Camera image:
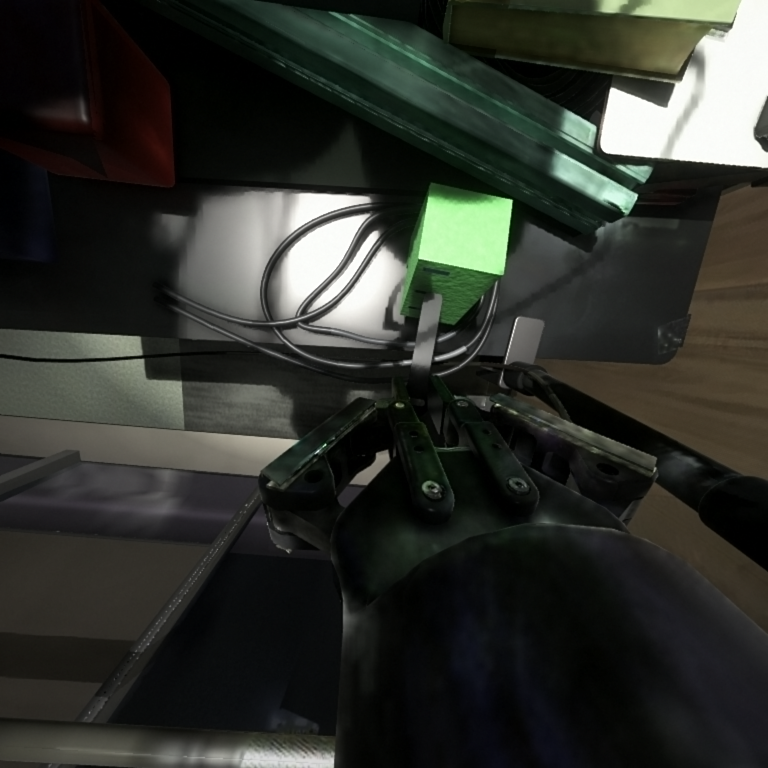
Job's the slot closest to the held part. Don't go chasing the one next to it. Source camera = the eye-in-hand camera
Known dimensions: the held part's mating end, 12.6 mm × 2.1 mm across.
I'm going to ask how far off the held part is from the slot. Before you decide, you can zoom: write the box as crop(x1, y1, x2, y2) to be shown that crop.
crop(380, 270, 480, 370)
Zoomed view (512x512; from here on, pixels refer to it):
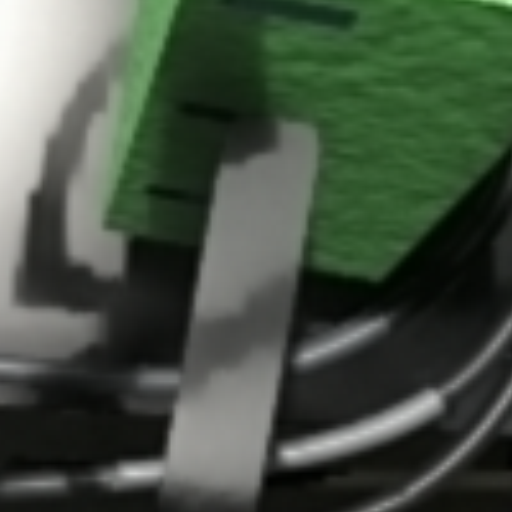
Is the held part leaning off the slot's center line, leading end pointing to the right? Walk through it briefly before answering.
Leading end at (277, 118)
30 mm back along its center line: (234, 351)
If it were straight, that would be at (242, 343)
The difference has a component of 6.8 px to the left
At about 7.97 px/mm, that's 6.8 / 7.97 = 0.9 mm
Its tail end leans asin(0.9 / 30) = 2° that way, so its leading end points to the right
So: yes
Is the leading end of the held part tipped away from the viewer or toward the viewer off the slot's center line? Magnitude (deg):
9 degrees toward
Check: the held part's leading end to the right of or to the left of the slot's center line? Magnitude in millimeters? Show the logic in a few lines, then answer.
Leading end at (277, 118), slot at (234, 117)
Gap along the axis ≈ 0.4 mm
Pushed straight in, it lands at (277, 115)
Its miss has a component of 42.6 px to the right
Scale that way ≈ 7.84 px/mm
Offset = 42.6 / 7.84 = 5.4 mm
So: 5.4 mm right
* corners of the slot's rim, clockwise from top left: (184, 101), (290, 121), (283, 133), (179, 113)
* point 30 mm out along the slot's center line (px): (199, 339)
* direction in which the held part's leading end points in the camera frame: [0.18, -0.98, -0.04]
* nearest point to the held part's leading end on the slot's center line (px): (234, 120)
